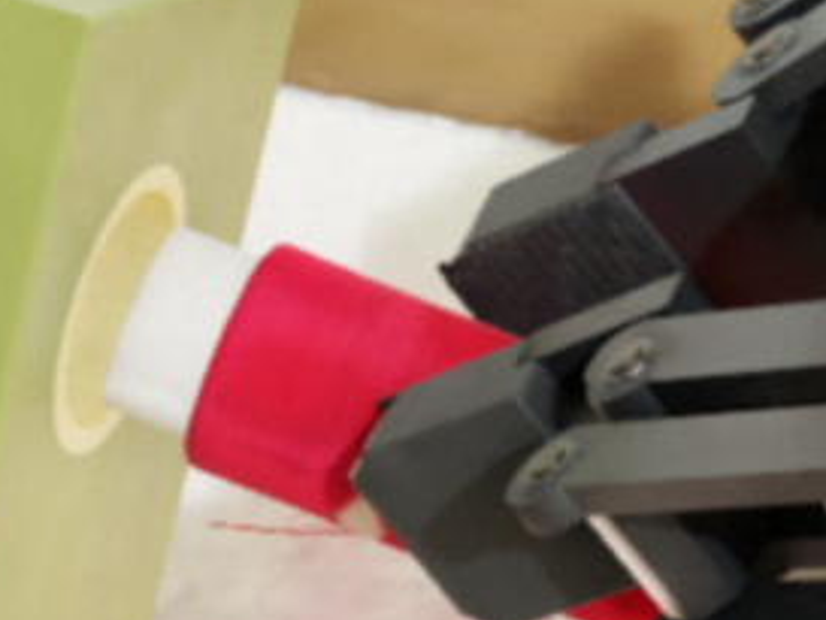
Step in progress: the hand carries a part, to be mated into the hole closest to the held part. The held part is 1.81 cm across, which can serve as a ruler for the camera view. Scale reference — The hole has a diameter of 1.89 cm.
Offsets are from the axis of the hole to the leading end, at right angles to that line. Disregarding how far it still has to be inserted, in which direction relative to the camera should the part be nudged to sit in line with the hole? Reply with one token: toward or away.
away
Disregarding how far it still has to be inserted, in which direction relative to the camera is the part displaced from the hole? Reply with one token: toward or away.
toward
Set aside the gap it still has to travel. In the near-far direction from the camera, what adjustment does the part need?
Move it farther from the camera.
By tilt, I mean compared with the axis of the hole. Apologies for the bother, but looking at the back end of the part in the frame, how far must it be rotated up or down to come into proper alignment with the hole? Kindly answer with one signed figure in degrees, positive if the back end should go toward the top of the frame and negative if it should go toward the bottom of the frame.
+4.8°
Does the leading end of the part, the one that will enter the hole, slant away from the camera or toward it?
toward
